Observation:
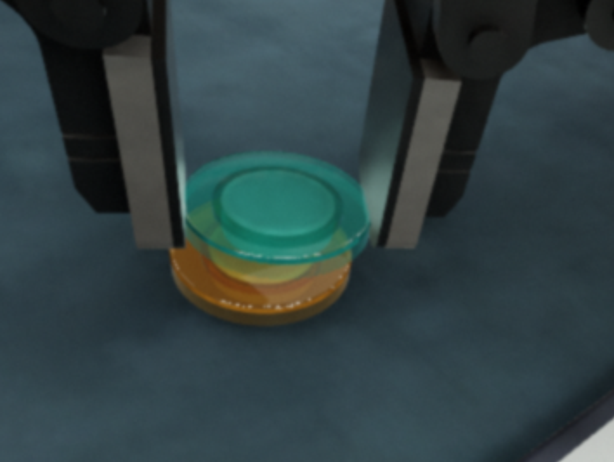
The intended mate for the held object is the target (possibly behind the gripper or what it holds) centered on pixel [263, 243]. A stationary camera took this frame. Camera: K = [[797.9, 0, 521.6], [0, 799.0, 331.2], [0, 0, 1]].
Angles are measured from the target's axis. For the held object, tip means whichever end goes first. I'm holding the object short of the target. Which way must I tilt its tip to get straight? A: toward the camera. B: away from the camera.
B
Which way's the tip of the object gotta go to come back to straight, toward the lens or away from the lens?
Away
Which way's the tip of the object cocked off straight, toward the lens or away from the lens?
Toward
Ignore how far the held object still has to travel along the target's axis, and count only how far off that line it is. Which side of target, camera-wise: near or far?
Near.
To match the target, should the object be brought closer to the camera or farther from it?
Farther
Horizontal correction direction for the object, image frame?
left
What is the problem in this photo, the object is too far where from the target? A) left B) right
B
